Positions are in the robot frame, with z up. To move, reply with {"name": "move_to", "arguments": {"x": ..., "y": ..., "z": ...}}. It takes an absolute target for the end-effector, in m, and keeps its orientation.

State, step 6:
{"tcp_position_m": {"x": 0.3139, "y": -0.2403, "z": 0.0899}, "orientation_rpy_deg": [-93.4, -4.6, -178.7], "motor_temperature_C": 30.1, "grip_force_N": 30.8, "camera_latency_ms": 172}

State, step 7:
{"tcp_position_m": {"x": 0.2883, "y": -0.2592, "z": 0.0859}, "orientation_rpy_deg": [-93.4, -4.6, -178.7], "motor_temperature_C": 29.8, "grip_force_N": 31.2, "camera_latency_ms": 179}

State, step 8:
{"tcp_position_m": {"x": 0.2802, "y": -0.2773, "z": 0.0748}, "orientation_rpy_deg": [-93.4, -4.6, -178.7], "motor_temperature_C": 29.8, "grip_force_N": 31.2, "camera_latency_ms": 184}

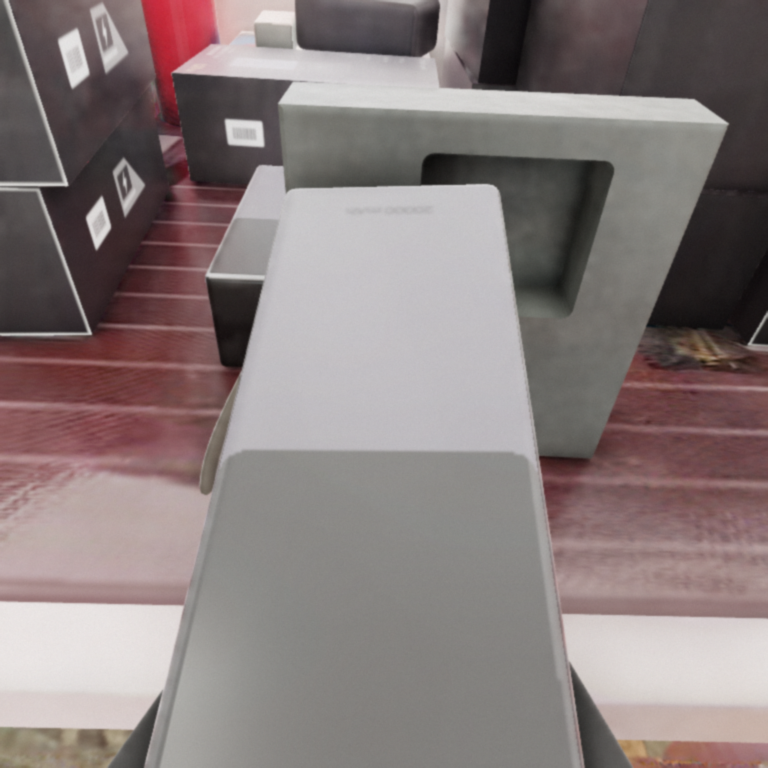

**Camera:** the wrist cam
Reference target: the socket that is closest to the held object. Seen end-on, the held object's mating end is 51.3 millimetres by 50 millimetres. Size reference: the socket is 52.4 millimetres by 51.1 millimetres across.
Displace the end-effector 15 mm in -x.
{"name": "move_to", "arguments": {"x": 0.2652, "y": -0.2773, "z": 0.0748}}
